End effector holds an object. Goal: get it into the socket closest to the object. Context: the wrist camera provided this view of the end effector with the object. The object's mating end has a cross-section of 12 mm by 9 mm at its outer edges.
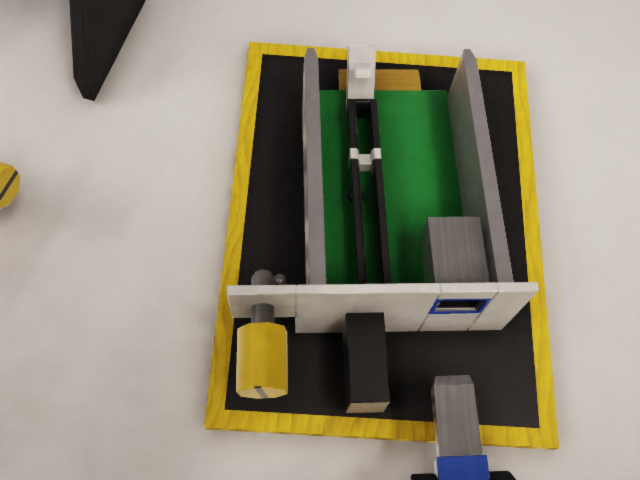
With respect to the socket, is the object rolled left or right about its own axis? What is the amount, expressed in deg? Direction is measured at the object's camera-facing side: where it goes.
left, 8°
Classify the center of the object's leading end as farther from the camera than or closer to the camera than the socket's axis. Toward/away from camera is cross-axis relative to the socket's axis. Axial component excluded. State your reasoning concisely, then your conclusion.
Leading end at x=450, y=378, socket at x=459, y=306
Gap along the axis ≈ 21.4 mm
Pushed straight in, it lands at x=443, y=310
Its miss has a component of 2.3 px farther from the camera
Scale that way ≈ 1.03 px/mm
Offset = 2.3 / 1.03 = 2.2 mm
Answer: farther
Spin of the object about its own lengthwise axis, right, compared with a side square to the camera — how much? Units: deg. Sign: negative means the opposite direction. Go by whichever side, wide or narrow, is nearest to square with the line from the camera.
+6
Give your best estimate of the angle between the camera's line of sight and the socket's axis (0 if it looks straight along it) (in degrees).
71°
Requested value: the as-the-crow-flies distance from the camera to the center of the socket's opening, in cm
21.0 cm
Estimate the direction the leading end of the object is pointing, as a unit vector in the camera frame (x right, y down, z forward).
[-0.02, -0.91, 0.42]
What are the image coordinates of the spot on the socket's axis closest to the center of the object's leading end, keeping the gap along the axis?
x=468, y=375
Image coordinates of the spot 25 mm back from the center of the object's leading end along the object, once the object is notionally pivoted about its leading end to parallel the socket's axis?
x=460, y=465
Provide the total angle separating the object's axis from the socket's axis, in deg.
1°
